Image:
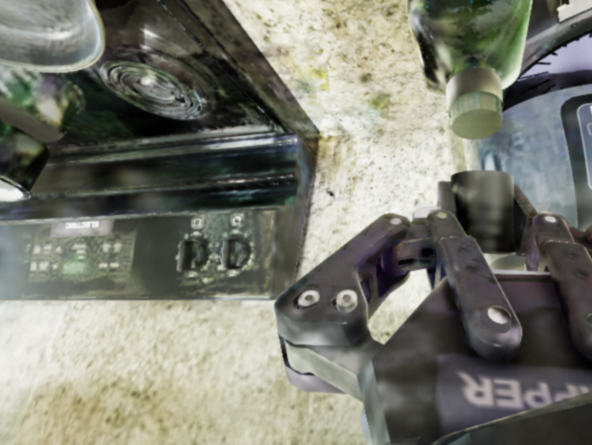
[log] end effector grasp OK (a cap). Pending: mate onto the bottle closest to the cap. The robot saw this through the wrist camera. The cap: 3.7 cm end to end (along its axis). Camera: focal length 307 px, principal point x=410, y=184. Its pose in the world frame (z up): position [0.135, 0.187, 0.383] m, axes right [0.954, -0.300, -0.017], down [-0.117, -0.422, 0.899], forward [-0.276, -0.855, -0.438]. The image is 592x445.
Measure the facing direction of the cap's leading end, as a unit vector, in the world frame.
[0.10, 0.23, -0.97]
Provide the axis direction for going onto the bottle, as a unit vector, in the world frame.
[0.00, 0.00, -1.00]
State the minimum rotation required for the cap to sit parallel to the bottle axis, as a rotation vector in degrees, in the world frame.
[-13, 6, 0]
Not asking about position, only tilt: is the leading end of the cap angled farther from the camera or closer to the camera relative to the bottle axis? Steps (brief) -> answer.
If it were straight, the cap would be seen about 63° from end-on
It's seen about 77° from end-on
Its rear end leans 77 - 63 = 14° farther from the camera, so its leading end points closer to the camera
Answer: Closer
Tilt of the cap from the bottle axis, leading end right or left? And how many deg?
5° right
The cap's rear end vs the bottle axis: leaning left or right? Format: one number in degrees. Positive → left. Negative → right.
5
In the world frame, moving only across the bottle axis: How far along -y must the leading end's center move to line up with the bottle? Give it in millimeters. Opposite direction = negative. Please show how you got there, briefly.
Move right ≈ 0.2 mm, along [1.00, -0.06, 0.00]
Move farther from the camera ≈ -0.7 mm, along [-0.06, -1.00, 0.00]
y: 0.2 × -0.06 + -0.7 × -1.0 = 0.7 mm
Answer: -0.7
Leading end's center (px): x=481, y=177
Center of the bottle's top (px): x=476, y=125
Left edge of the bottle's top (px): x=451, y=128
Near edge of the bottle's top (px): x=475, y=109
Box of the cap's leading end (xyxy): [450, 170, 513, 183]
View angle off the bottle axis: 54°
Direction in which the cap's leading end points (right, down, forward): [0.05, -0.98, 0.20]
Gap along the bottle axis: 31.8 mm
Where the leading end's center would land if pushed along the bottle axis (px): x=476, y=126
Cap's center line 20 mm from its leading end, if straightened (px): x=484, y=214
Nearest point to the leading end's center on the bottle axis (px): x=481, y=176
